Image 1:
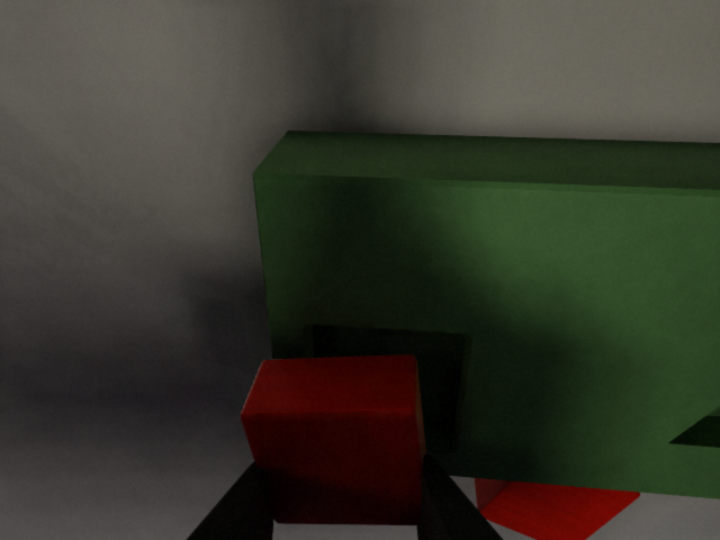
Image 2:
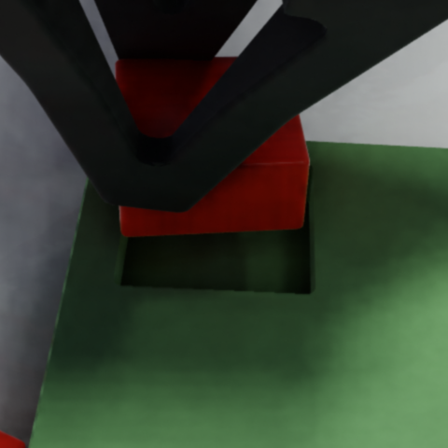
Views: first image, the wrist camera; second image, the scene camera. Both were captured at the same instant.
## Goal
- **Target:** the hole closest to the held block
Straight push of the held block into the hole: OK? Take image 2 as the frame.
No. Turn the held block 8 degrees clockwise, as seen from its tail end. Shift the held block 2.5 mm right and 7.6 mm closer to the camera. Then guide it straight in.
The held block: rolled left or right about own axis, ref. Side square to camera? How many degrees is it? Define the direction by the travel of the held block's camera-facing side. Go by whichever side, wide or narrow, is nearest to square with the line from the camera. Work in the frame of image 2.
5 degrees right
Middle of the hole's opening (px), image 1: (384, 392)
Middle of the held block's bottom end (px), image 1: (347, 413)
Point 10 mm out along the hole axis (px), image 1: (381, 428)
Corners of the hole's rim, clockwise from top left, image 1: (302, 323), (473, 334), (457, 453), (310, 441)
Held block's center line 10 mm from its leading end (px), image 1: (341, 450)
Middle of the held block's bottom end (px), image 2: (206, 174)
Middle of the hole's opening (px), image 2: (219, 219)
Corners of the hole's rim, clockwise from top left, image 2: (134, 154), (312, 163), (315, 294), (112, 285)
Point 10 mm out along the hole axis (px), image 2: (220, 178)
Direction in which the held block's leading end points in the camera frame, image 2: [-0.06, 0.75, 0.66]
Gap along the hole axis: 4.1 mm
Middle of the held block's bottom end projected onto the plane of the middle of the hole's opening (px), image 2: (206, 191)
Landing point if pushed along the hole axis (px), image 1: (350, 399)
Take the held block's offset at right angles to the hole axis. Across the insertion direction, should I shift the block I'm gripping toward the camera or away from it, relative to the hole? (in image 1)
I should shift it toward the camera.
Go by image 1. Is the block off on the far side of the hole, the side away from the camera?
Yes
